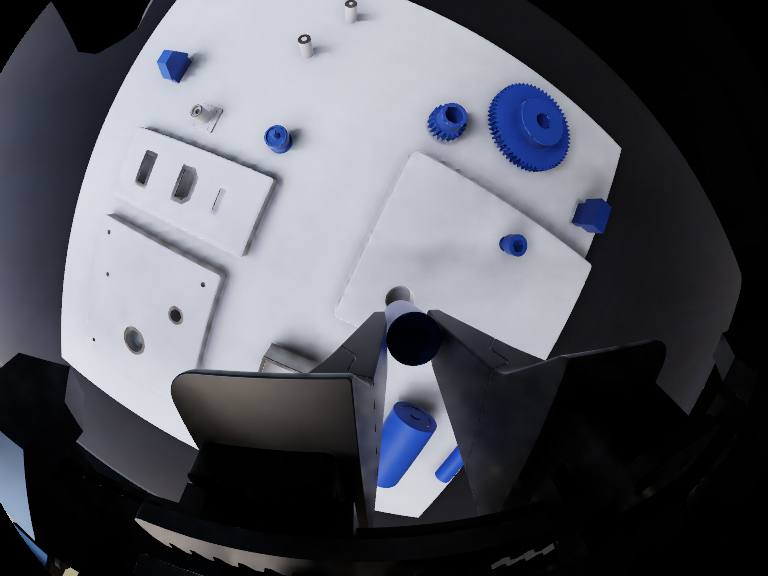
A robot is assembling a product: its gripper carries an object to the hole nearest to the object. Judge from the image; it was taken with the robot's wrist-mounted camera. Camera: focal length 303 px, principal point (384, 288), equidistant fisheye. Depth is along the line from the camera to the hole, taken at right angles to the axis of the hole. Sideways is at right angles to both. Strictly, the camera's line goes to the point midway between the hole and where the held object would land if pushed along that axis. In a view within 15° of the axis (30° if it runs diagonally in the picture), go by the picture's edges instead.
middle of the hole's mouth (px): (400, 300)
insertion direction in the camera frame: [-0.10, -0.20, 0.97]
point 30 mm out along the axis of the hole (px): (409, 315)
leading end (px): (400, 318)
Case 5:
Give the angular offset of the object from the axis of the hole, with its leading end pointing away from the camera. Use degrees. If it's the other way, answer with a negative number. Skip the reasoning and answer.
+11
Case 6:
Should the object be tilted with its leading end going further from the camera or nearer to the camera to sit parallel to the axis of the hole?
nearer
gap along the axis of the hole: 0.0386 m
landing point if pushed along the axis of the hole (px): (390, 297)
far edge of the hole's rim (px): (407, 312)
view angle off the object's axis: 9°
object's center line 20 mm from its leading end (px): (404, 324)
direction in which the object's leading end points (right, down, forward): [-0.02, -0.03, 1.00]
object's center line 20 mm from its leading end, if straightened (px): (408, 333)
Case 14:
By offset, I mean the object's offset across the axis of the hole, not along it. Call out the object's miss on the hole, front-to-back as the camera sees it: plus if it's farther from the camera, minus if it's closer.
-4.4 mm
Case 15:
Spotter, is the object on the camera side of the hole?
Yes
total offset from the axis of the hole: 0.0060 m
